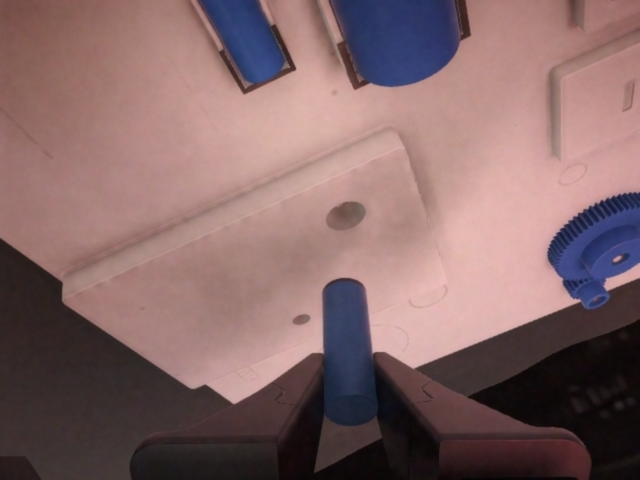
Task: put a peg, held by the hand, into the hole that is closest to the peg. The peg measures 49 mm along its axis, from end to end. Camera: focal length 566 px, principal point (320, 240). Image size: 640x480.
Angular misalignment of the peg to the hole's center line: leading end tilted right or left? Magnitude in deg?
10° right
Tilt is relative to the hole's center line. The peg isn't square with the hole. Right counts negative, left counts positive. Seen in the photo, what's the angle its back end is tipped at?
10°
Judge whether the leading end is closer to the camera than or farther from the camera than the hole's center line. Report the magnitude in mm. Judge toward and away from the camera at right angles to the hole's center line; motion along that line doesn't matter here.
5 mm closer
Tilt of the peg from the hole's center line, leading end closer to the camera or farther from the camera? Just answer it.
Farther
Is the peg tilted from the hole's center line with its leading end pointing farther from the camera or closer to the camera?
Farther
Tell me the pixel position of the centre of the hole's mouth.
(346, 216)
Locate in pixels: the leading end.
(344, 292)
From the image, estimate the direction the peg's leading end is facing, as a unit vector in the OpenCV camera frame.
[-0.01, -0.64, 0.77]
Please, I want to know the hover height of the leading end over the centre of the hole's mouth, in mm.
38
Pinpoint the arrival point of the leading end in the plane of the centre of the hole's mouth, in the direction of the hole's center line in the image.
(318, 218)
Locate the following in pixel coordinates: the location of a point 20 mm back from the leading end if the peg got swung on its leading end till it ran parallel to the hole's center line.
(360, 339)
